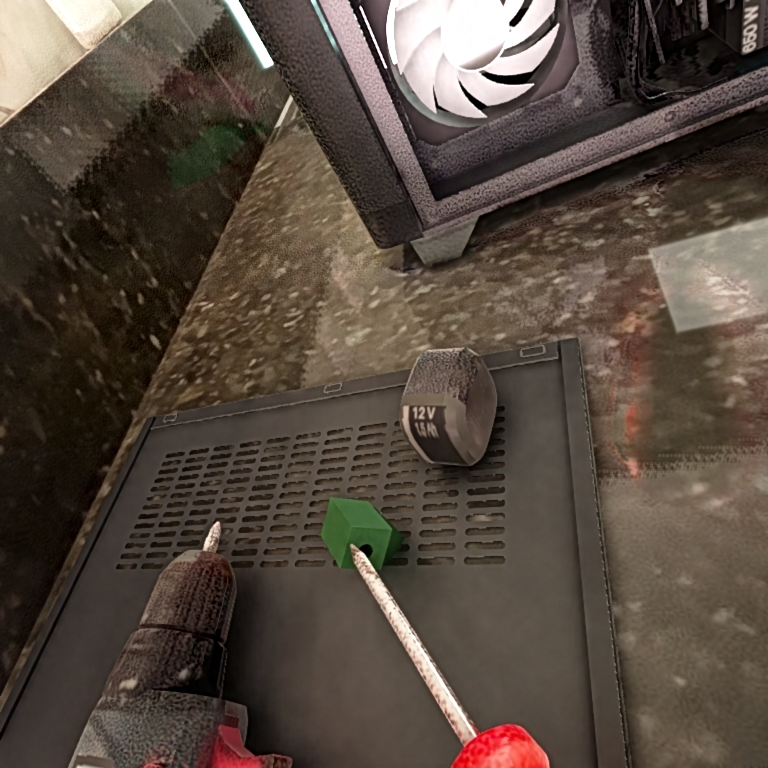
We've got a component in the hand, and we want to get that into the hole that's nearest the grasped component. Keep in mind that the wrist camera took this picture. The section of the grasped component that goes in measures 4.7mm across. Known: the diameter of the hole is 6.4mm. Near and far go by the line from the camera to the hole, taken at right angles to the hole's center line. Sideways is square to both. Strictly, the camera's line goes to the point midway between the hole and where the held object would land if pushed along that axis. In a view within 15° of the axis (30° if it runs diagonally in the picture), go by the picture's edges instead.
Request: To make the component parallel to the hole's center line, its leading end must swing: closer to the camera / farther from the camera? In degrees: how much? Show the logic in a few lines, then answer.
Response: If it were straight, the component would be seen about 35° from end-on
It's seen about 39° from end-on
Its rear end leans 39 - 35 = 4° farther from the camera, so its leading end points closer to the camera
=> farther, 4°
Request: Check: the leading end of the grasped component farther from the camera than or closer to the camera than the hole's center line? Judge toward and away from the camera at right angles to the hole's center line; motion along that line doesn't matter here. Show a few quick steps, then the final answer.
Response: Leading end at (351, 545), hole at (365, 551)
Gap along the axis ≈ 4.2 mm
Pushed straight in, it lands at (347, 540)
Its miss has a component of 19.7 px closer to the camera
Scale that way ≈ 2.12 px/mm
Offset = 19.7 / 2.12 = 9.3 mm
=> closer
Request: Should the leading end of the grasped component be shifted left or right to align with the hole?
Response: right
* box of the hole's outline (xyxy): [357, 544, 372, 559]
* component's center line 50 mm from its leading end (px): (407, 637)
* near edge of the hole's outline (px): (361, 546)
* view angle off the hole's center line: 36°
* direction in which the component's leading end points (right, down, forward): [-0.39, -0.27, 0.88]
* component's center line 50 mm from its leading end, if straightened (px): (406, 627)
